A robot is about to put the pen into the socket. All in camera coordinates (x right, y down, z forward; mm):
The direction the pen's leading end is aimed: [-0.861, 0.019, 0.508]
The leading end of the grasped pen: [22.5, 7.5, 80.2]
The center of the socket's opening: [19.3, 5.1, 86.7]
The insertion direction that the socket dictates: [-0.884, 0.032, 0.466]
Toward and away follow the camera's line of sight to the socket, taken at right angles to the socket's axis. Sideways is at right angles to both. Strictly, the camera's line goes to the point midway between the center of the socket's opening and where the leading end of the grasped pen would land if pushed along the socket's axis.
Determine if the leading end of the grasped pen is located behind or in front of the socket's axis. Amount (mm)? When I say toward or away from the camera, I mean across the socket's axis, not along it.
4.0 mm in front
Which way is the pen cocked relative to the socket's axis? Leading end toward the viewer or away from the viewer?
Away
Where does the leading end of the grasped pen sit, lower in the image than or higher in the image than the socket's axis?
Lower
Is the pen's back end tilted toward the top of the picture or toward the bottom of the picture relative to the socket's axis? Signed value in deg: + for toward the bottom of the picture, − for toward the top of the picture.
0.9
